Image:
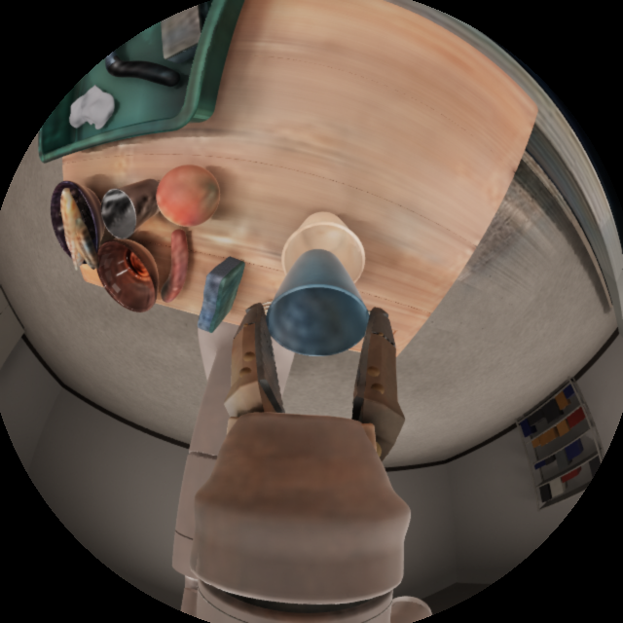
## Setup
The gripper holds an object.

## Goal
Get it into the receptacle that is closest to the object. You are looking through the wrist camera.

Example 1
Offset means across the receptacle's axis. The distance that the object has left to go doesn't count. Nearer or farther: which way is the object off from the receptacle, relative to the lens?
Farther
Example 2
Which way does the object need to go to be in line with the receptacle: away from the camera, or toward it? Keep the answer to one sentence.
It needs to go toward the camera.
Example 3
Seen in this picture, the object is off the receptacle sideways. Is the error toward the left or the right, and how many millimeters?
Toward the left, 5.7 mm
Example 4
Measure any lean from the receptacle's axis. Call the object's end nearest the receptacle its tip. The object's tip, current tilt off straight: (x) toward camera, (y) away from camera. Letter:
x
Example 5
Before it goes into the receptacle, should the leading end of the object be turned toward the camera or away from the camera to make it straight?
away
